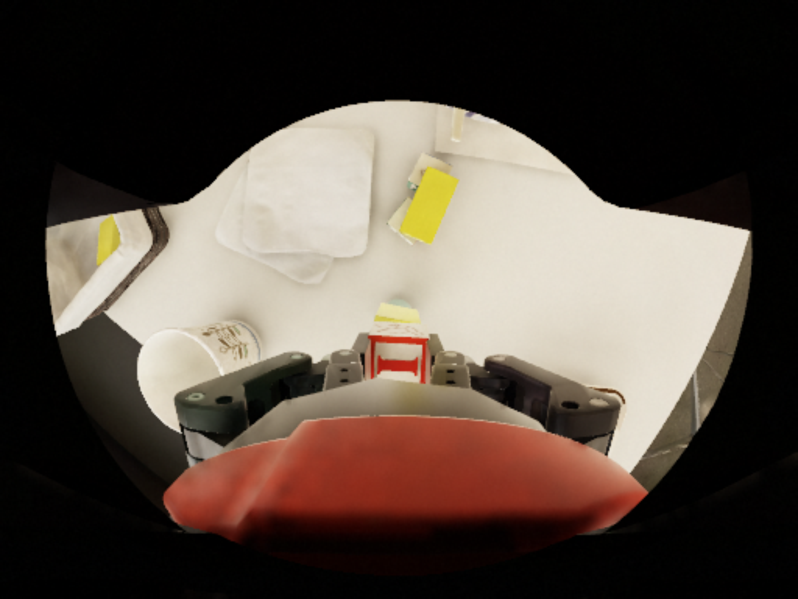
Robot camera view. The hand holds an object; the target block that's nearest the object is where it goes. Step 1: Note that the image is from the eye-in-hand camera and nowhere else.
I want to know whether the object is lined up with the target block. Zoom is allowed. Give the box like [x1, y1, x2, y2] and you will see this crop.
[320, 250, 480, 410]
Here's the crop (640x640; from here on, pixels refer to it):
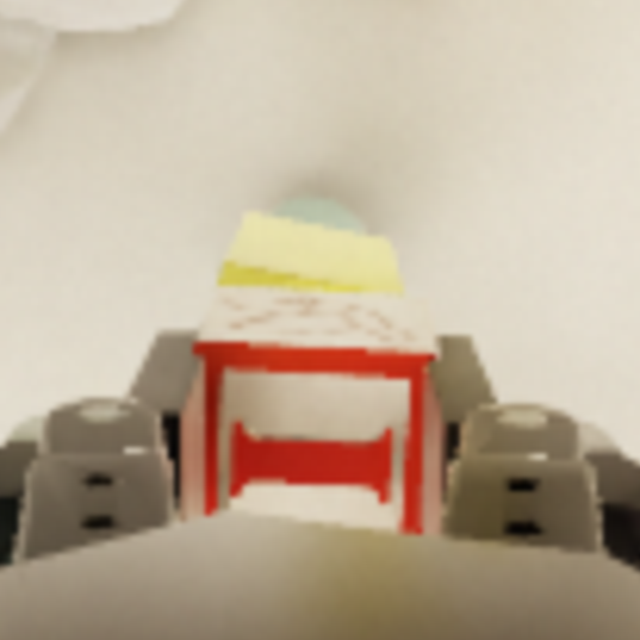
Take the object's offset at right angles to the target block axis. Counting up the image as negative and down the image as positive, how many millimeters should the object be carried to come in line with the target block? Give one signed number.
+2 mm
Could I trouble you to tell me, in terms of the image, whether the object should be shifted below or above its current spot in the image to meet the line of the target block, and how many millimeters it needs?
Below, 2 mm
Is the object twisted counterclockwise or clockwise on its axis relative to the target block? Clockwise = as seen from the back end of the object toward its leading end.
counterclockwise
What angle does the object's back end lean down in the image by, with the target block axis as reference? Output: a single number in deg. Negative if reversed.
2.1
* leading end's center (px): (317, 392)
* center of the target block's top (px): (296, 370)
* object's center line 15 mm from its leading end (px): (314, 425)
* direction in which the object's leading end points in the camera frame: [0.03, -0.16, 0.99]
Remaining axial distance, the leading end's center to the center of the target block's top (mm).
Unclear from nearly end-on: probably 13 to 37 mm. A look from the side would settle it.
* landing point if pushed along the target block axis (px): (318, 359)
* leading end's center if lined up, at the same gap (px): (294, 403)
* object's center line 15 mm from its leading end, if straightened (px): (316, 421)
